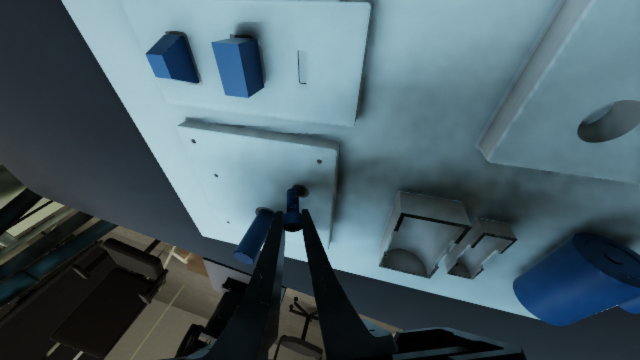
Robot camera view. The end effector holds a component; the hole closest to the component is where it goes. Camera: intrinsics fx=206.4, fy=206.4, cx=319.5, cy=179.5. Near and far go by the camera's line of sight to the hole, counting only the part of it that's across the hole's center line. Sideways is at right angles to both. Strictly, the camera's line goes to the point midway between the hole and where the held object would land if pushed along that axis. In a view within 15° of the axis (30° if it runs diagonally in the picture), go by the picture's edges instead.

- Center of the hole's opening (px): (300, 191)
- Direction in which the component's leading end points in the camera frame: [-0.09, -0.77, 0.63]
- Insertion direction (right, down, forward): [0.24, -0.63, 0.74]
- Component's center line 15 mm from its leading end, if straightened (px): (284, 206)

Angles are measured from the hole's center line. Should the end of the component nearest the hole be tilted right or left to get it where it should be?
right

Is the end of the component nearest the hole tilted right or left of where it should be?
left

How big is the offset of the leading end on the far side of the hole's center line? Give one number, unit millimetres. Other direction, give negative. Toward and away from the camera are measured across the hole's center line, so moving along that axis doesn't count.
0
